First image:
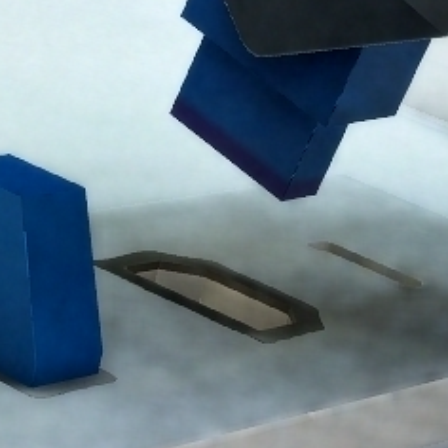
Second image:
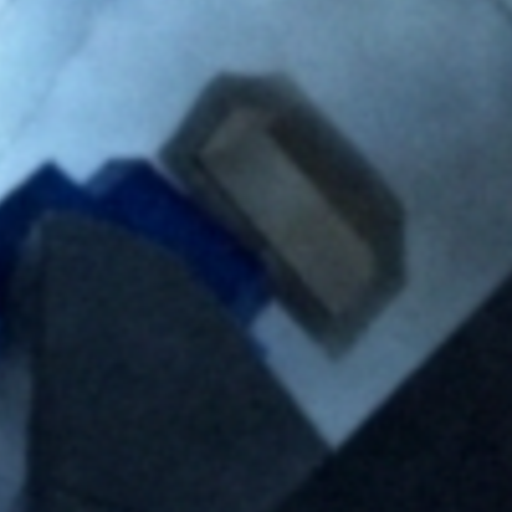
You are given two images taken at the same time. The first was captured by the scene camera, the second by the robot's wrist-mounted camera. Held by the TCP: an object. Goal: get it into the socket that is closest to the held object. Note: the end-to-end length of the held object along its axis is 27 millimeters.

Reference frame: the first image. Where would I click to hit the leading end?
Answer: (248, 152)
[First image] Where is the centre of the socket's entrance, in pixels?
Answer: (219, 292)
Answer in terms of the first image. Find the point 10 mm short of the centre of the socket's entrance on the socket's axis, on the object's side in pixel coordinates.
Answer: (240, 201)
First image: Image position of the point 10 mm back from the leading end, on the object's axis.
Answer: (285, 70)
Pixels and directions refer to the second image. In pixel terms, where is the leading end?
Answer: (179, 243)
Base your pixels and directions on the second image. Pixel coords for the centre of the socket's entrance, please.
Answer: (291, 200)
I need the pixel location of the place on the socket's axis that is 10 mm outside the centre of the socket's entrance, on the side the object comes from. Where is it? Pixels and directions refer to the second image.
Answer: (221, 228)
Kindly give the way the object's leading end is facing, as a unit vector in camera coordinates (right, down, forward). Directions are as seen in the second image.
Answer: [0.50, -0.42, 0.76]
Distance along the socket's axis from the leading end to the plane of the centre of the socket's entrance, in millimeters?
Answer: 15.3 mm
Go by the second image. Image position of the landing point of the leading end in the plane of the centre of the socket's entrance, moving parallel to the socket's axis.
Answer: (288, 199)
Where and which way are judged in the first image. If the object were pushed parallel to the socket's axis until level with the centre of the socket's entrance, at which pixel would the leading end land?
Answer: (216, 292)
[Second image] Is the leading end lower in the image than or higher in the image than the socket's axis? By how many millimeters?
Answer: 0.2 mm higher
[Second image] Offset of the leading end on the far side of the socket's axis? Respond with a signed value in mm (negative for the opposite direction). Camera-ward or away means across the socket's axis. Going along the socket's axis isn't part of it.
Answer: 0.2
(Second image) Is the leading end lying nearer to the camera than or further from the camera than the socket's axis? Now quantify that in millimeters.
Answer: 0.2 mm further
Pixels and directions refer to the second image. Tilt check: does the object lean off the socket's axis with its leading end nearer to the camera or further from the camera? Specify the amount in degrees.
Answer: 4.1 degrees further
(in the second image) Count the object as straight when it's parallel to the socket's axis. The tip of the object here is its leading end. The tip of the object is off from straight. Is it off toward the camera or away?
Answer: away
